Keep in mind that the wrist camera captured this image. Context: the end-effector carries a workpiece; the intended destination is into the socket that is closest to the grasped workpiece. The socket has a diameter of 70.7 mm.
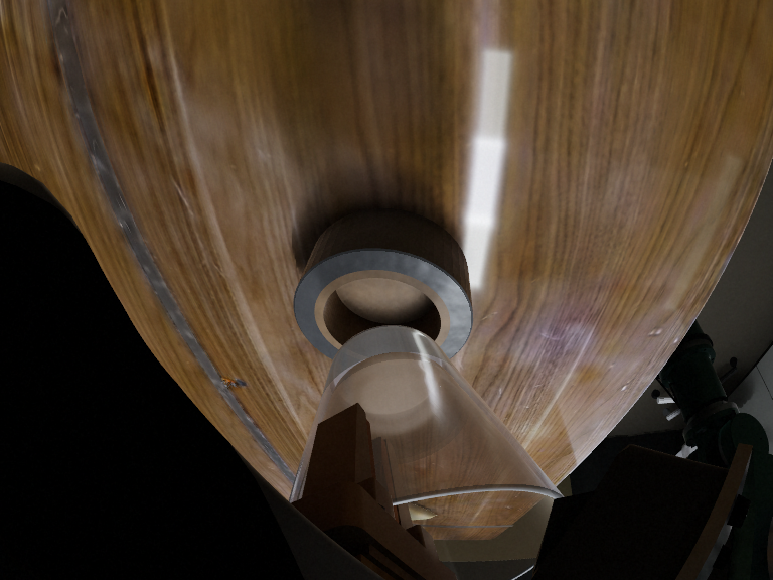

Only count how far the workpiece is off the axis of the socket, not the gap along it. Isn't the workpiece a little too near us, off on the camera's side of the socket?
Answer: Yes
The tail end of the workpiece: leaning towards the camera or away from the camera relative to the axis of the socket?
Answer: Towards
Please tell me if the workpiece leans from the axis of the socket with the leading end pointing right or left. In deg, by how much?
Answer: Left, 10°
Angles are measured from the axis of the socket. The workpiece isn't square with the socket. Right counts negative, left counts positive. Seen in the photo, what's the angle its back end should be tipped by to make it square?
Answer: 10°
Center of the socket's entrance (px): x=381, y=323
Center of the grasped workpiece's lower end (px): x=388, y=374
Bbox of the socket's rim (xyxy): [323, 278, 440, 359]
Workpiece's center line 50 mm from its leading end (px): x=402, y=446
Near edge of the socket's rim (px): x=386, y=278
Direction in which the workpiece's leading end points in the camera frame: [-0.11, -0.40, 0.91]
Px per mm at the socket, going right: 1.7
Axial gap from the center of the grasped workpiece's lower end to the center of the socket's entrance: 4.00 cm
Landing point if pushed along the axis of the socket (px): x=394, y=318
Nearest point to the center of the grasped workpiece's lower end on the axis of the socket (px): x=372, y=379
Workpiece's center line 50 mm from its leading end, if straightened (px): x=376, y=465
